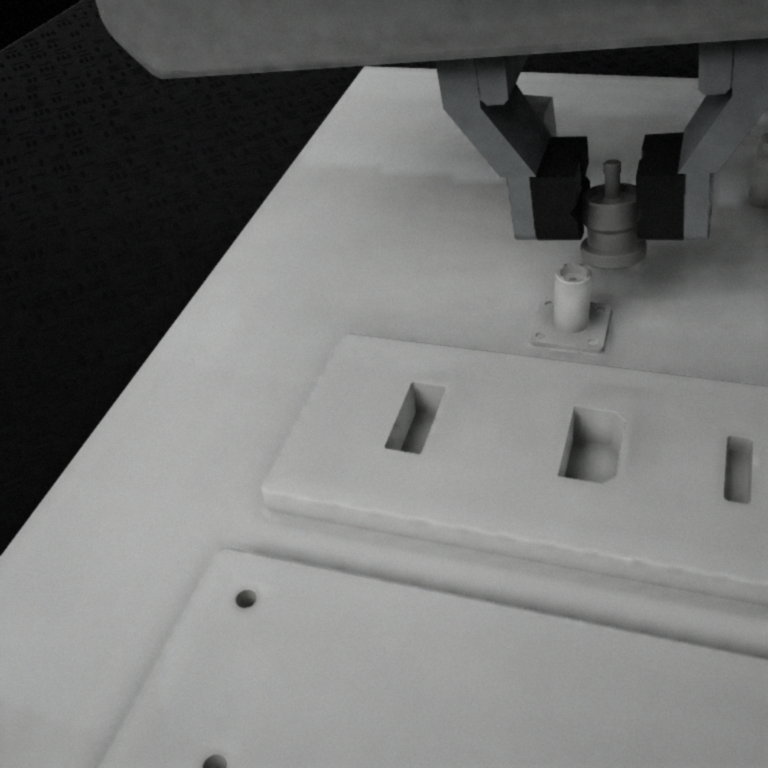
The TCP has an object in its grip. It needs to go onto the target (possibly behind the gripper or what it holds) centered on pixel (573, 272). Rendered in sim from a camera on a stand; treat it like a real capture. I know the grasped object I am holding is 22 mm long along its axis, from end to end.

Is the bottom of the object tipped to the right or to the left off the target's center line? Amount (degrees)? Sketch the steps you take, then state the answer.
Bottom at [613, 256]
20 mm back along its center line: [612, 171]
If it were straight, that would be at [619, 178]
The difference has a component of 7.9 px to the left
At about 4.81 px/mm, that's 7.9 / 4.81 = 1.6 mm
Its back end leans asin(1.6 / 20) = 5° that way, so its bottom points to the right
=> 5 degrees right

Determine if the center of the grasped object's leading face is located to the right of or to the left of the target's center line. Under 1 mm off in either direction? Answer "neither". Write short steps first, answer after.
Bottom at [613, 256], target at [573, 272]
Gap along the axis ≈ 3.8 mm
Pushed straight on, it lands at [612, 270]
Its miss has a component of 38.7 px to the right
Scale that way ≈ 4.45 px/mm
Offset = 38.7 / 4.45 = 8.7 mm
=> Right

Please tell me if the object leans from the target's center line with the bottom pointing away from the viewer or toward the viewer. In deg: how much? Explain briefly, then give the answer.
If it were straight, the object would be seen about 55° from end-on
It's seen about 65° from end-on
Its back end leans 65 - 55 = 10° away from the viewer, so its bottom points toward the viewer
=> 10 degrees toward

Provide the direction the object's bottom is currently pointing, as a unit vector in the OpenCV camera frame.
[0.14, 0.84, 0.52]

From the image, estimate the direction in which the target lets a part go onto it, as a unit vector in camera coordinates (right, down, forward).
[0.10, 0.73, 0.67]
